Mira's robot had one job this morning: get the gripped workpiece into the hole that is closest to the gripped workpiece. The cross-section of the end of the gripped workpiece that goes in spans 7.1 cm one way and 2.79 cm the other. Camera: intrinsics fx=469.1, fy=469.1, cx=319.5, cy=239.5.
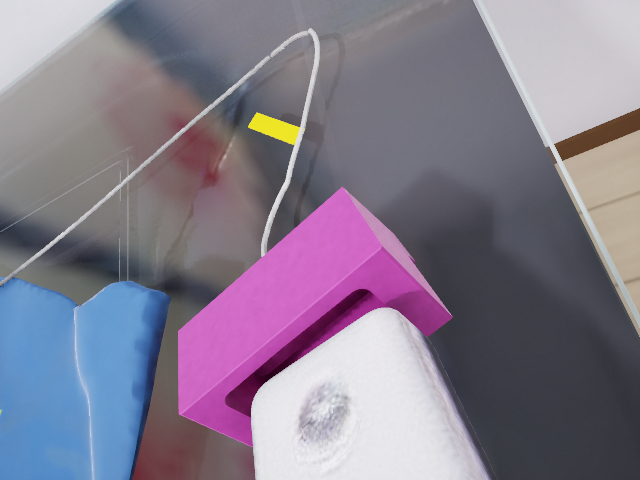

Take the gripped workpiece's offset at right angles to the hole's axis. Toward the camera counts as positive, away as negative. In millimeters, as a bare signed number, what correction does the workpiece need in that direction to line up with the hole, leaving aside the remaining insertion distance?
-3.9
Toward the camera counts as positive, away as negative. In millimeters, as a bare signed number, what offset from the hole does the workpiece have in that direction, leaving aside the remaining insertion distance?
3.9
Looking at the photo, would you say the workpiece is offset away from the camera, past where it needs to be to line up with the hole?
No
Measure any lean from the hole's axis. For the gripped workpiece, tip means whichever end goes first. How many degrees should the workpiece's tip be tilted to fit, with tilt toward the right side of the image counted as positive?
-5°
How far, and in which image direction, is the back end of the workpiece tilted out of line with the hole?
5° to the left
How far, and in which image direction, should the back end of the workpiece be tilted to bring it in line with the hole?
5° to the right
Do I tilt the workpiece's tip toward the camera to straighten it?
No.
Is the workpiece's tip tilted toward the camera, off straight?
Yes.
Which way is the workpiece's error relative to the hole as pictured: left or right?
Right
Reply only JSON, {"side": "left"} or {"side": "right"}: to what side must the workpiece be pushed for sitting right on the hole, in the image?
{"side": "left"}
